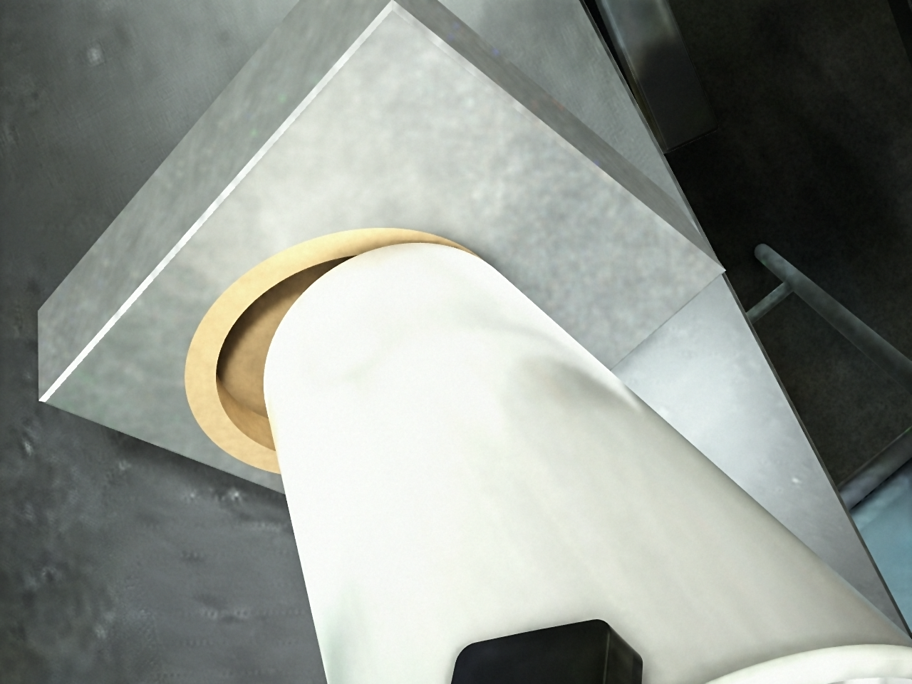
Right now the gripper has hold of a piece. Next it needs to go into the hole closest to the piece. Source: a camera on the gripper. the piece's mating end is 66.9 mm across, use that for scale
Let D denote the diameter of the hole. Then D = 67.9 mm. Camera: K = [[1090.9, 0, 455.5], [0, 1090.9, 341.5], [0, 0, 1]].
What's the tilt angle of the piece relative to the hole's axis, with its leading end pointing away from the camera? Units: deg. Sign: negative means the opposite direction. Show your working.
If it were straight, the piece would be seen about 46° from end-on
It's seen about 35° from end-on
Its tail end leans 46 - 35 = 11° nearer to the camera, so its leading end points further from the camera
So: 11
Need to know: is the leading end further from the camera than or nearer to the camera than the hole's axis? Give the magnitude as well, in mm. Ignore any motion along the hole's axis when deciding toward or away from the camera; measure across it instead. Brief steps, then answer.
Leading end at [397, 363], hole at [356, 364]
Gap along the axis ≈ 6.9 mm
Pushed straight in, it lands at [390, 344]
Its miss has a component of 7.8 px nearer to the camera
Scale that way ≈ 2.9 px/mm
Offset = 7.8 / 2.9 = 2.7 mm
So: nearer, 2.7 mm
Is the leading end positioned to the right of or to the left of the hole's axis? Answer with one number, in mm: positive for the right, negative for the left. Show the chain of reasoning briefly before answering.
Leading end at [397, 363], hole at [356, 364]
Gap along the axis ≈ 6.9 mm
Pushed straight in, it lands at [390, 344]
Its miss has a component of 38.7 px to the right
Scale that way ≈ 4.09 px/mm
Offset = 38.7 / 4.09 = 9.5 mm
So: 9.5
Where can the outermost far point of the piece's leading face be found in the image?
[431, 461]
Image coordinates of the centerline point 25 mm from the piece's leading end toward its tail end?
[430, 420]
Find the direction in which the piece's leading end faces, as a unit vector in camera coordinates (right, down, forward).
[-0.34, -0.48, 0.81]
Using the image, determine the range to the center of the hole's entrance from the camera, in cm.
26.9 cm
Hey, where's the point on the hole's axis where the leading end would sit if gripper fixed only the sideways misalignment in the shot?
[362, 383]
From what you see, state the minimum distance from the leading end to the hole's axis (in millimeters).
9.8 mm
